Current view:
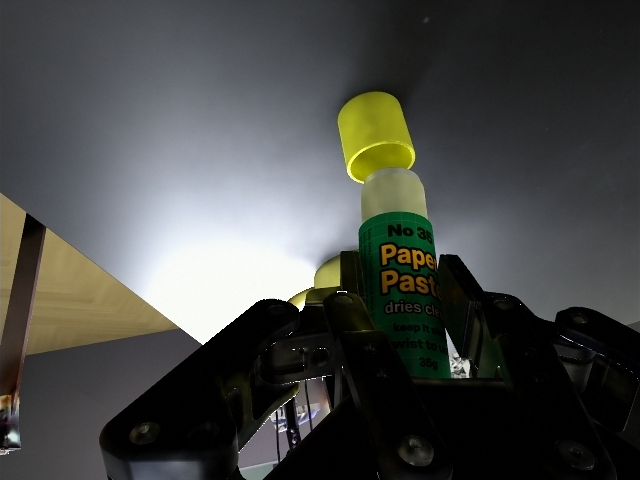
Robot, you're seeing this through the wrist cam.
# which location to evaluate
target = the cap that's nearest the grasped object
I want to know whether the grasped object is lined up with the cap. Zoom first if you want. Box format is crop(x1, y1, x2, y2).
crop(310, 90, 620, 400)
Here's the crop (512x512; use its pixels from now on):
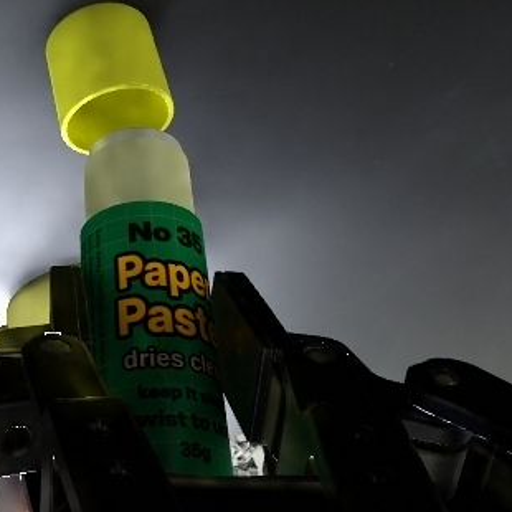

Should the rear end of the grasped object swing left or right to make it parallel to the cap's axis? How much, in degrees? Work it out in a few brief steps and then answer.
Leading end at (134, 156)
50 mm back along its center line: (147, 328)
If it were straight, that would be at (180, 332)
The difference has a component of 30.5 px left
At about 4.39 px/mm, that's 30.5 / 4.39 = 6.9 mm
Its rear end leans asin(6.9 / 50) = 8° that way, so its leading end points right
So: right, 8 degrees

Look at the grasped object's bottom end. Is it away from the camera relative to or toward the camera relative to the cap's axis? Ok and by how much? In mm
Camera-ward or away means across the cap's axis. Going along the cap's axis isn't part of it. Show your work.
Leading end at (134, 156), cap at (117, 122)
Gap along the axis ≈ 9.6 mm
Pushed straight in, it lands at (126, 127)
Its miss has a component of 6.8 px away from the camera
Scale that way ≈ 2.14 px/mm
Offset = 6.8 / 2.14 = 3.2 mm
So: away, 3.2 mm

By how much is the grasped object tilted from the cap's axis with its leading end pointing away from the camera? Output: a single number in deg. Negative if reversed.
6
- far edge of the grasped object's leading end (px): (140, 183)
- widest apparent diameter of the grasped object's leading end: 95 px
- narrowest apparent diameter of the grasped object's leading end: 58 px
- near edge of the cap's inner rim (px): (109, 91)
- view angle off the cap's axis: 55 degrees
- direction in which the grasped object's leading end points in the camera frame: [0.03, -0.86, 0.52]
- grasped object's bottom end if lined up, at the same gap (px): (125, 151)
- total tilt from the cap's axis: 10 degrees
